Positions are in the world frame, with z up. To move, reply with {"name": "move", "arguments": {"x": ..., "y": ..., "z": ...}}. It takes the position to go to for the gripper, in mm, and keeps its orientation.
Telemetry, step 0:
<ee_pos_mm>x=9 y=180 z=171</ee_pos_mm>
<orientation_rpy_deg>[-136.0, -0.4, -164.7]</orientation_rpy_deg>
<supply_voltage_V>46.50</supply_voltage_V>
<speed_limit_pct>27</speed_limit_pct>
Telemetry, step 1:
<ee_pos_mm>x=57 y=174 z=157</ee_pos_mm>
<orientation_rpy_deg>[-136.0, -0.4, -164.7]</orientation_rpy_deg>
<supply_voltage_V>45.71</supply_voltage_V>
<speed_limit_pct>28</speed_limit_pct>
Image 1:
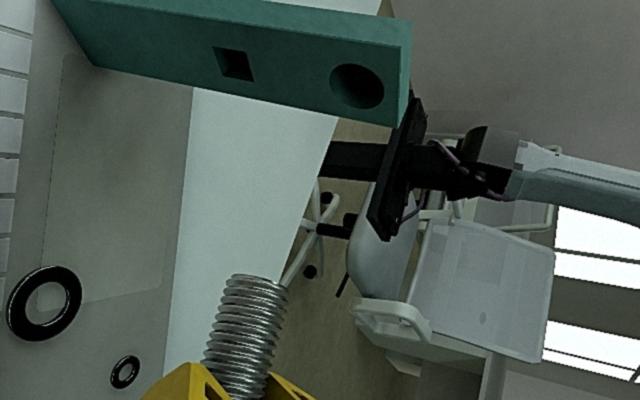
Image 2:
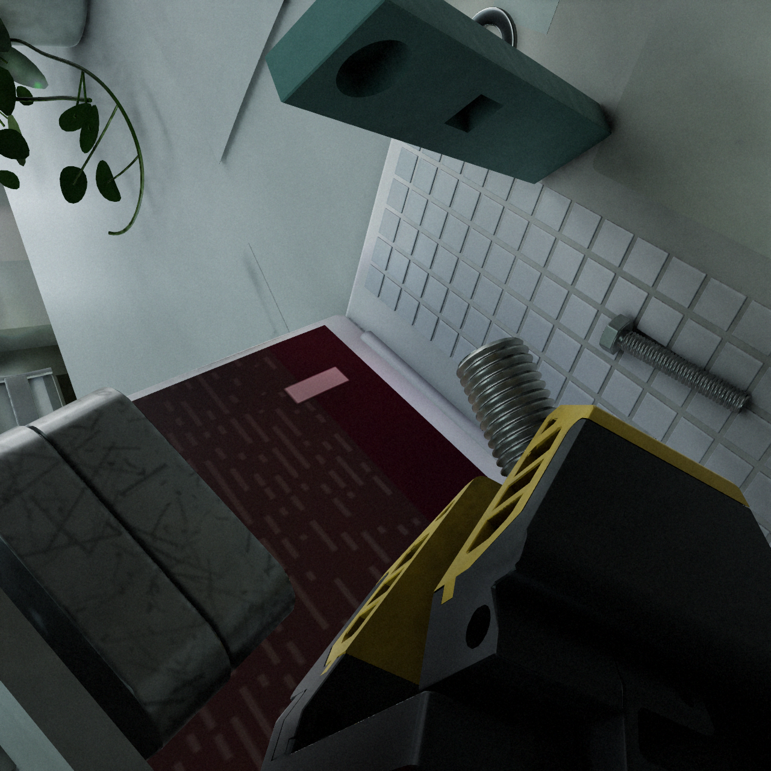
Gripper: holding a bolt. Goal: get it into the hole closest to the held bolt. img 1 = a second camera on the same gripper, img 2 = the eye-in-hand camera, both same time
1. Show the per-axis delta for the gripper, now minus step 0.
x=48 y=-6 z=-14
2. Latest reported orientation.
[-136.0, -0.4, -164.7]
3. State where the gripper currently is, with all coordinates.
x=57 y=174 z=157
